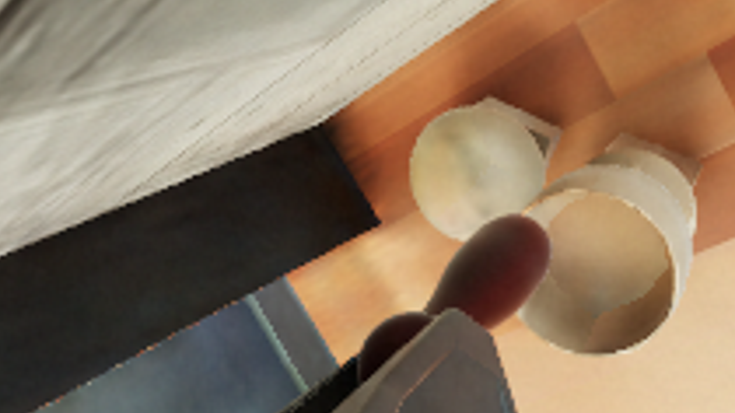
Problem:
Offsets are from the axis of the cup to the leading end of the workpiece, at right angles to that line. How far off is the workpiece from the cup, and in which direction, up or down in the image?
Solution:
15 mm up

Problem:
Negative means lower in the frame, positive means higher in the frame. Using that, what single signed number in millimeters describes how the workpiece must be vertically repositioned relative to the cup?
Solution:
-15 mm

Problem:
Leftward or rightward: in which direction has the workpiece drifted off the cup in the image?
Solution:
Leftward

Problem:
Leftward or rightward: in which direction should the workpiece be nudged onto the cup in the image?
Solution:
Rightward
